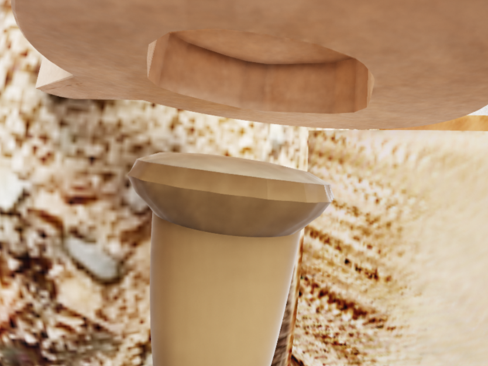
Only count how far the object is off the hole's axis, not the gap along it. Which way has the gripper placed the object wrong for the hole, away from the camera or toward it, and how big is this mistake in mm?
Away from the camera, 4 mm.
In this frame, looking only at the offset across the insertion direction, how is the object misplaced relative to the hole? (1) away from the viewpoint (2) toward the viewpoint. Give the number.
1
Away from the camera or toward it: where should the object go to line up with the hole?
Toward it
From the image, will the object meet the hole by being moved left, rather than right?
No
